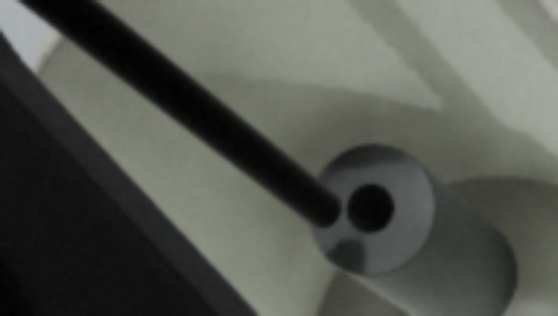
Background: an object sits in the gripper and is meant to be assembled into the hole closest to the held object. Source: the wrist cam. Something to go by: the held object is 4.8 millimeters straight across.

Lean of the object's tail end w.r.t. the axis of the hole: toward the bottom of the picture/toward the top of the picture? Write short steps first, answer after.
Leading end at (322, 208)
50 mm back along its center line: (121, 50)
If it were straight, that would be at (138, 79)
The difference has a component of 33.6 px toward the top of the picture
At about 9.47 px/mm, that's 33.6 / 9.47 = 3.5 mm
Its tail end leans asin(3.5 / 50) = 4° that way, so its leading end points toward the bottom of the picture
Answer: Up

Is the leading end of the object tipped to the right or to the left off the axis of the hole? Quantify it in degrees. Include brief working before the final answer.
Leading end at (322, 208)
50 mm back along its center line: (121, 50)
If it were straight, that would be at (138, 79)
The difference has a component of 17.1 px to the left
At about 9.18 px/mm, that's 17.1 / 9.18 = 1.9 mm
Its tail end leans asin(1.9 / 50) = 2° that way, so its leading end points to the right
Answer: Right, 2°

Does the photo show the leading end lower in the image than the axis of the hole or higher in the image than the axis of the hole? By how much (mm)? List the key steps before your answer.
Leading end at (322, 208), hole at (370, 208)
Gap along the axis ≈ 10.9 mm
Pushed straight in, it lands at (354, 231)
Its miss has a component of 20.2 px toward the bottom of the picture
Scale that way ≈ 7.99 px/mm
Offset = 20.2 / 7.99 = 2.5 mm
Answer: Lower, 2.5 mm

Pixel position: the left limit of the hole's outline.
(346, 212)

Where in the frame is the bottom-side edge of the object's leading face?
(323, 228)

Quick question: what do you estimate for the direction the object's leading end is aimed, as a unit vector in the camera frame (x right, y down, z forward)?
[0.53, 0.48, 0.70]

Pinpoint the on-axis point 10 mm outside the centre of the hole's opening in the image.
(341, 187)

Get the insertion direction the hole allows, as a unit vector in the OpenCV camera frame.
[0.50, 0.43, 0.75]
